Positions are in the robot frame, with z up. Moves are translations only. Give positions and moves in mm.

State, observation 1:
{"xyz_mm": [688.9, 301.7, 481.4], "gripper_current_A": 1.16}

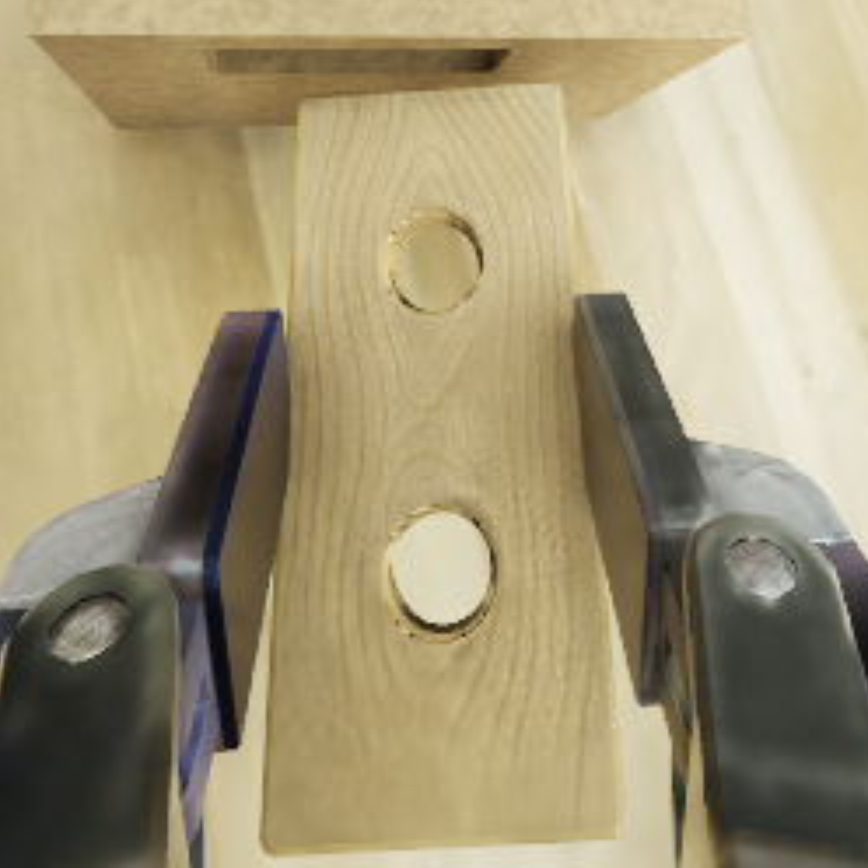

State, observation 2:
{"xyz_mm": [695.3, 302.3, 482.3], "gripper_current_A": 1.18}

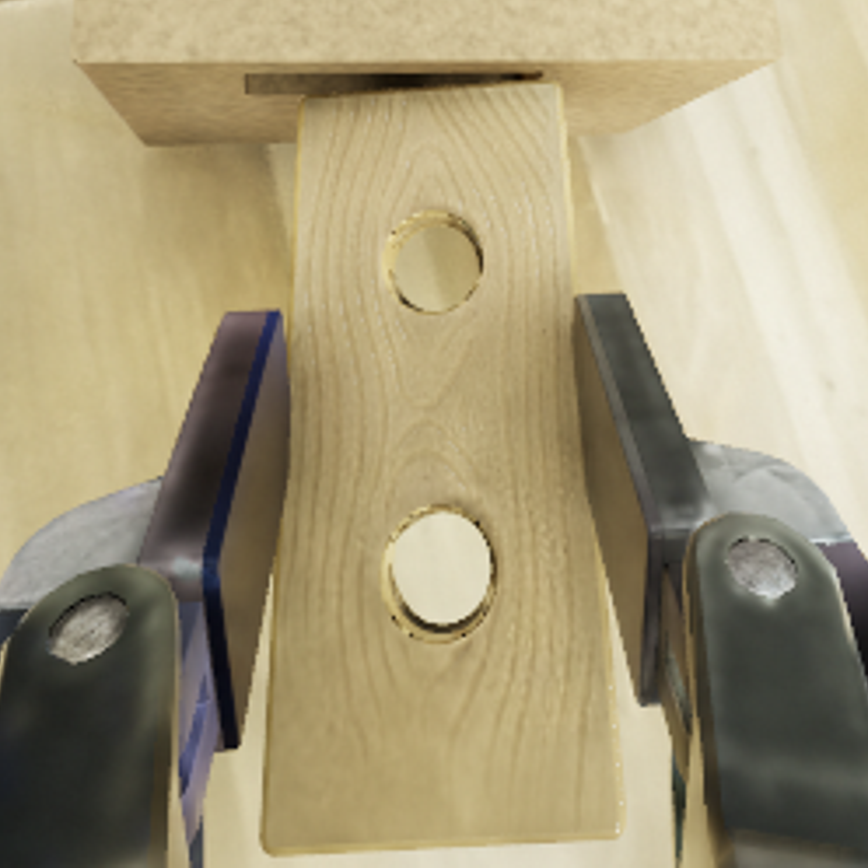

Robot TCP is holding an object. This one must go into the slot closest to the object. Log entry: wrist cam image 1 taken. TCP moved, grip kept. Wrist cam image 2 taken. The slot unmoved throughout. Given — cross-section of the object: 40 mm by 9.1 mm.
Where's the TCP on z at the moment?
482.3
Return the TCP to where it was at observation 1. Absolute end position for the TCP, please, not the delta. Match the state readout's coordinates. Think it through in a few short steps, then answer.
Now at [695.3, 302.3, 482.3]
Move by [-6.4, -0.6, -0.9]
x: 695.3 - 6.4 = 688.9
y: 302.3 - 0.6 = 301.7
z: 482.3 - 0.9 = 481.4
Final answer: [688.9, 301.7, 481.4]
